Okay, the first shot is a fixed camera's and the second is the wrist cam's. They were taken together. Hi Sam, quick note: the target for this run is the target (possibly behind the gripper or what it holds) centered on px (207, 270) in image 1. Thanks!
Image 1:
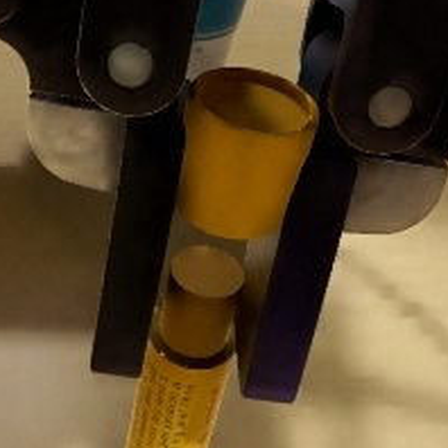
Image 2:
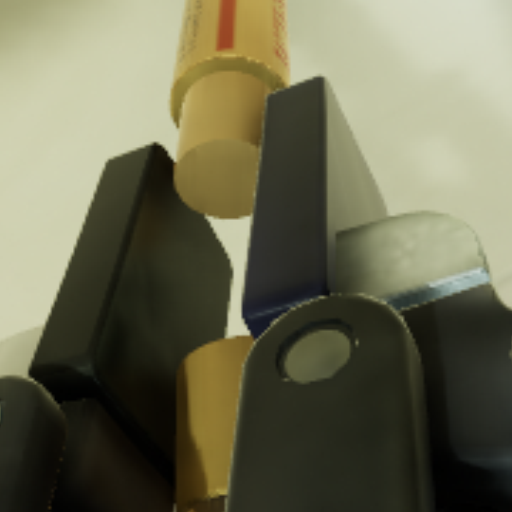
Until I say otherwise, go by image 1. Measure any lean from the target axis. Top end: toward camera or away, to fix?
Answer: away

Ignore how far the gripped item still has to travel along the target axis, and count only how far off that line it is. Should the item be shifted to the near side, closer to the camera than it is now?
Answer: No

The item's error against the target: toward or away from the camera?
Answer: Toward
